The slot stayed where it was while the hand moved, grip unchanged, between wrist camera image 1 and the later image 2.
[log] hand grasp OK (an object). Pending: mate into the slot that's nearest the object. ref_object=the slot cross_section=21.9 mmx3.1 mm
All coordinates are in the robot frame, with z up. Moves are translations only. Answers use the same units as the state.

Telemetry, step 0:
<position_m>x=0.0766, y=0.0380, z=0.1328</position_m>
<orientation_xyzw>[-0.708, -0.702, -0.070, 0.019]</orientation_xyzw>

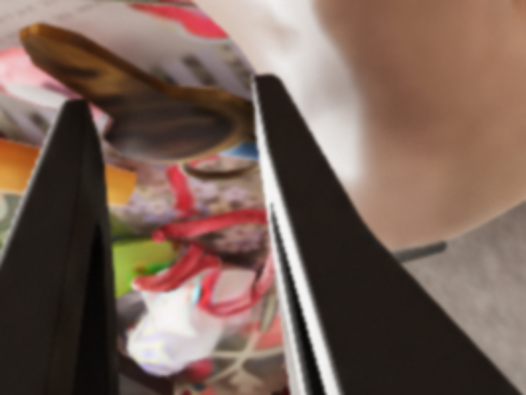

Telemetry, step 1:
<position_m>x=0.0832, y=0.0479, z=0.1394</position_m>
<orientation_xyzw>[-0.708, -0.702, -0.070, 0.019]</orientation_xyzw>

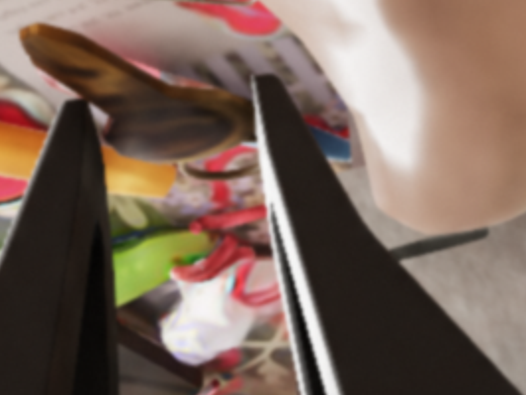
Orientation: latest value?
[-0.708, -0.702, -0.070, 0.019]
